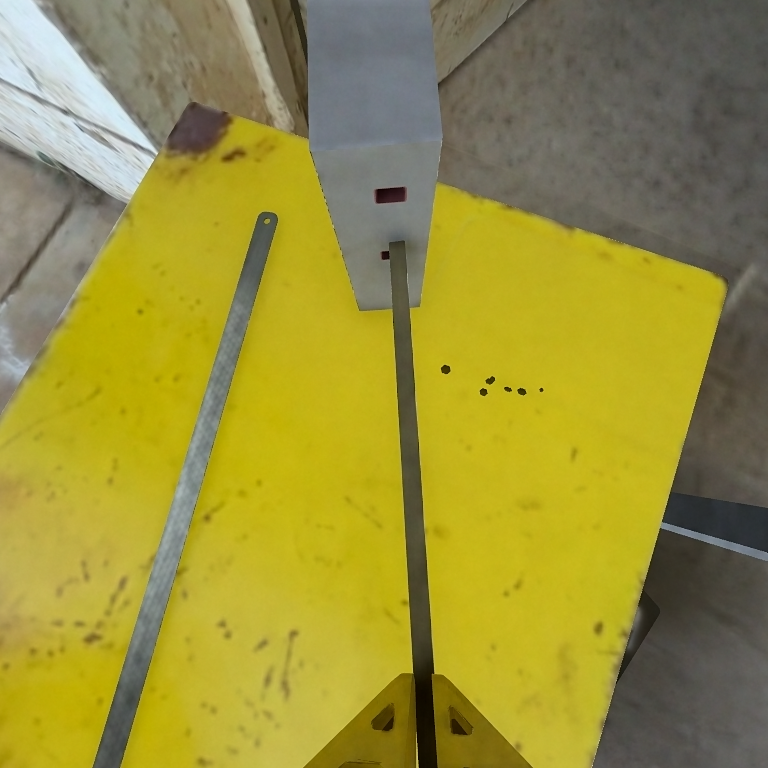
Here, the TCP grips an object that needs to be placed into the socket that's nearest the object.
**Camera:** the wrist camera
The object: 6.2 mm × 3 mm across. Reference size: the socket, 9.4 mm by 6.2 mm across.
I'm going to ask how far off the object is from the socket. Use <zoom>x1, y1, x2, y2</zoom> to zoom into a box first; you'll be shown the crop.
<zoom>320, 200, 460, 340</zoom>
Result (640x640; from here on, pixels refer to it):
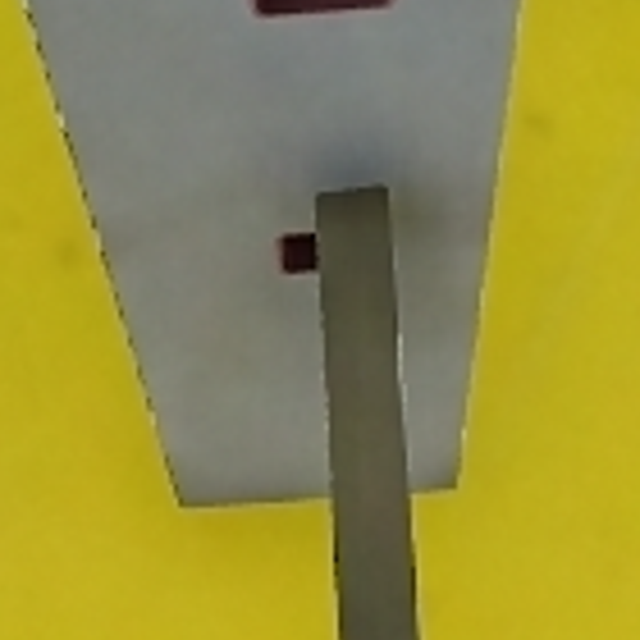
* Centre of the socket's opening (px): x=334, y=251
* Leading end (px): x=352, y=196
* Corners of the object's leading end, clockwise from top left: x=312, y=190, x=388, y=181, x=390, y=202, x=317, y=211
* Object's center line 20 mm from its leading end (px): x=366, y=421
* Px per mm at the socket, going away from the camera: 6.2
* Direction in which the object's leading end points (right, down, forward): [-0.05, -0.98, 0.20]
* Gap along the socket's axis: 1.1 mm
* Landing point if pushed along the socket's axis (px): x=351, y=185
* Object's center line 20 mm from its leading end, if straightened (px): x=366, y=422
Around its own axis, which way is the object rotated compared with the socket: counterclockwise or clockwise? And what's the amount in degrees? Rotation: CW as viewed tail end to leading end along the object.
Unclear from this view: somewhere between 7.0° clockwise and 21.0° counterclockwise. I'd look again from closer, or from another side.
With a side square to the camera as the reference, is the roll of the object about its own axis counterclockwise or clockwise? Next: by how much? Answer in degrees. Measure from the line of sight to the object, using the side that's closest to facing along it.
Hard to tell from this view: somewhere between 12.0° clockwise and 16.0° counterclockwise. A closer look or another angle would help.
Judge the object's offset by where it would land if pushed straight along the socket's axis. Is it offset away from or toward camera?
Toward
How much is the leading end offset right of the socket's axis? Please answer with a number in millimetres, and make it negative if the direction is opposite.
1.8
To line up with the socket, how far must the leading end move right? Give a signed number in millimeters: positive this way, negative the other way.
-1.8
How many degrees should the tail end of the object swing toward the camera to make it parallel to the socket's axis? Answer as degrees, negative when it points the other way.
-0.8
